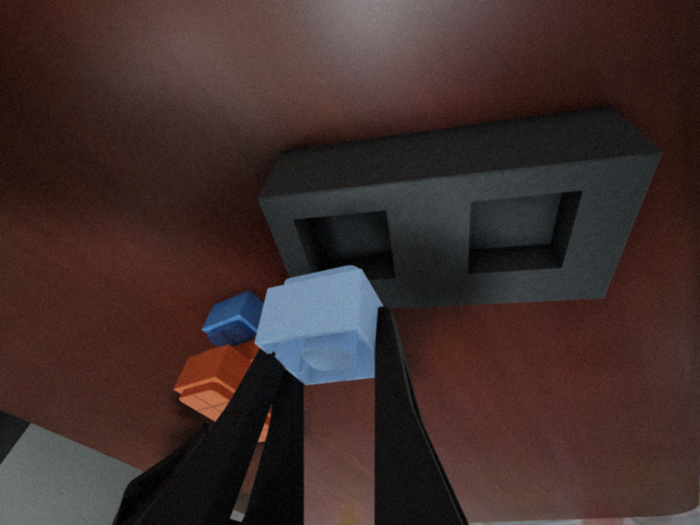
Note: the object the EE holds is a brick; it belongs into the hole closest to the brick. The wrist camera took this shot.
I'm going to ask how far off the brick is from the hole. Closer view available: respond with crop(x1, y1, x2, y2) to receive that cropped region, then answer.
crop(190, 150, 460, 420)
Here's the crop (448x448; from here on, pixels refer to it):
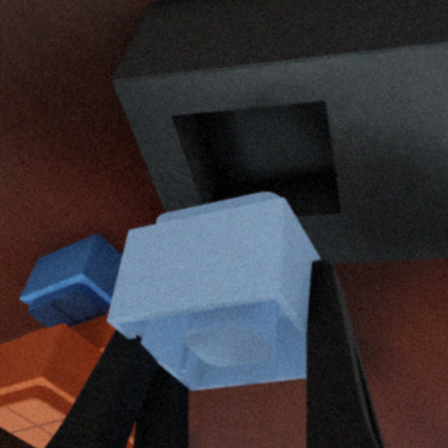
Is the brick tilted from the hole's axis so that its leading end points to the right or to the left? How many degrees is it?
3.1° left
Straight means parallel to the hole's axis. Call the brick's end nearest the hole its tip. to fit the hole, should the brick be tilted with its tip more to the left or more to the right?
right
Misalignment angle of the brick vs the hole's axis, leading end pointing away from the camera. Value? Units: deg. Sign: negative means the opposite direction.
-6.9
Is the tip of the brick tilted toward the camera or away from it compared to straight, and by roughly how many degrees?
Toward the camera, 6.9°
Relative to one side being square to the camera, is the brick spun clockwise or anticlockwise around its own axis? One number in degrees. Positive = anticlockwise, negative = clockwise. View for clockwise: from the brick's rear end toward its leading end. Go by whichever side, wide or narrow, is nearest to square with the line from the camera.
27.2
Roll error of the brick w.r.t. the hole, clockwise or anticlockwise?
Anticlockwise
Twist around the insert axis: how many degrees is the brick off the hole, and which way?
11.1°, counterclockwise
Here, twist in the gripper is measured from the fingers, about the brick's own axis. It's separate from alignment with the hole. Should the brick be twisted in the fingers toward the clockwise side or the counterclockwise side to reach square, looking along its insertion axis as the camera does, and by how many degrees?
the clockwise side, 7.3 degrees
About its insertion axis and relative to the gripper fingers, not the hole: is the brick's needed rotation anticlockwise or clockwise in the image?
clockwise
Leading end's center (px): (239, 239)
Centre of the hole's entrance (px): (260, 167)
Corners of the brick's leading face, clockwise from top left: (150, 214), (276, 186), (321, 262), (210, 281)
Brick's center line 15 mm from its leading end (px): (233, 304)
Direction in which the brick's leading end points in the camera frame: [0.05, -0.77, 0.64]
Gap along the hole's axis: 23.9 mm
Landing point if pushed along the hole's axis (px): (252, 163)
